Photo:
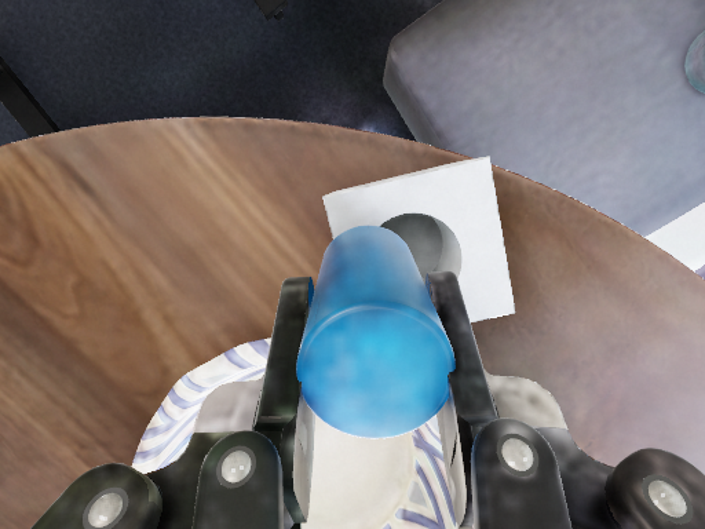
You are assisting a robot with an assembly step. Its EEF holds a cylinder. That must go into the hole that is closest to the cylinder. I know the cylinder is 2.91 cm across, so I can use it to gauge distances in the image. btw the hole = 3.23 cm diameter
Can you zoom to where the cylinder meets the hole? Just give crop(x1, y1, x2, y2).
crop(240, 170, 540, 470)
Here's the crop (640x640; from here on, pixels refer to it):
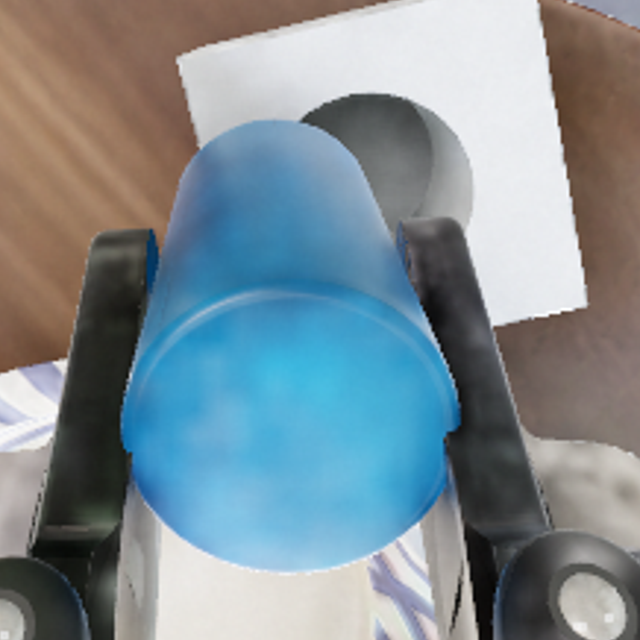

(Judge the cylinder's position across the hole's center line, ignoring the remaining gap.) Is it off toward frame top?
No

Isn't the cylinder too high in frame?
No
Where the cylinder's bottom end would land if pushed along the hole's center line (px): (272, 204)
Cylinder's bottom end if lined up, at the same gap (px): (372, 203)
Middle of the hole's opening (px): (368, 196)

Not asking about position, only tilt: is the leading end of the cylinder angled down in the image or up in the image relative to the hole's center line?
Up

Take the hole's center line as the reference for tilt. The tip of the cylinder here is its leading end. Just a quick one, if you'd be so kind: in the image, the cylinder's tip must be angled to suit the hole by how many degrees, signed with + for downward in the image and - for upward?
+7°

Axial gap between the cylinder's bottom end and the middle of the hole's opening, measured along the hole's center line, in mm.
Hard to tell when looking along the axis: roughly 1 to 16 mm. A look from the side would settle it.
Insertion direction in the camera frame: [0.02, -0.20, 0.98]
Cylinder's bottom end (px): (272, 211)

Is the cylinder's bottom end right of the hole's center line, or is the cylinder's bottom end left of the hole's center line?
Left

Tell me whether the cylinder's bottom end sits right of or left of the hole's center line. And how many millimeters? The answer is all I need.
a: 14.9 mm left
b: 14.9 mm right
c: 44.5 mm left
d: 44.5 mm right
a
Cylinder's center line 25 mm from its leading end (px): (278, 277)
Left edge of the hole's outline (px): (263, 196)
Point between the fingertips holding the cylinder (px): (280, 284)
